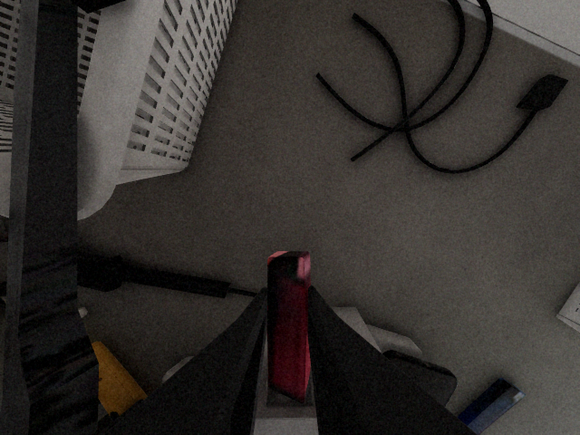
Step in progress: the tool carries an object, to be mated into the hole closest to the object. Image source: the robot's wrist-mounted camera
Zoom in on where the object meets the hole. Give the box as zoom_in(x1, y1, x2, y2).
zoom_in(150, 220, 360, 430)
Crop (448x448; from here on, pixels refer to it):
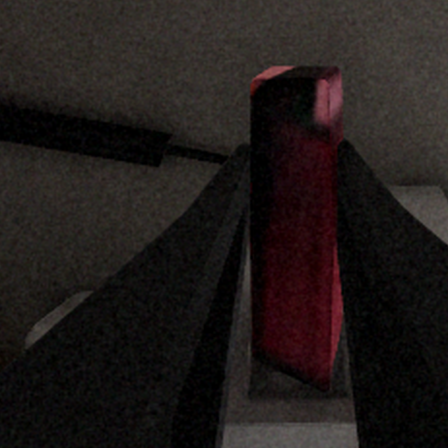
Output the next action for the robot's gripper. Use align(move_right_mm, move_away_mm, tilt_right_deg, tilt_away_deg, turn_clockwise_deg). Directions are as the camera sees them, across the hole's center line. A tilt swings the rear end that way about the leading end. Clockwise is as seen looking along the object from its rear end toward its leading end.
align(0.1, 2.0, 0, 0, -24)
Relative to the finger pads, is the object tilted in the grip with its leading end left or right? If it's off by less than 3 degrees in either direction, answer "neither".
neither
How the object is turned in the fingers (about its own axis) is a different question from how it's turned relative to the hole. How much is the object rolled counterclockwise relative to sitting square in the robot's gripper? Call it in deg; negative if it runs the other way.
-24
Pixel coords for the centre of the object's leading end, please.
(296,360)
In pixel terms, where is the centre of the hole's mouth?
(297,367)
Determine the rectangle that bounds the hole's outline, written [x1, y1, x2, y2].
[242, 339, 351, 400]
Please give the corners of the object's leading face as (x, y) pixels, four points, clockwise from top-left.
(268,329), (341,360), (329,397), (251,361)
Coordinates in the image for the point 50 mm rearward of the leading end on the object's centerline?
(294,190)
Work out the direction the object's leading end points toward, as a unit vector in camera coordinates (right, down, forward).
[0.01, 0.99, 0.14]
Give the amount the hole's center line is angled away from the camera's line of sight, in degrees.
39 degrees
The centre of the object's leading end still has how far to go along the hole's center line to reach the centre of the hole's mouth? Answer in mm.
5 mm
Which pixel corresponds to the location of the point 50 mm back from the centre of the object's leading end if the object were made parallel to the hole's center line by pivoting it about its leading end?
(293,190)
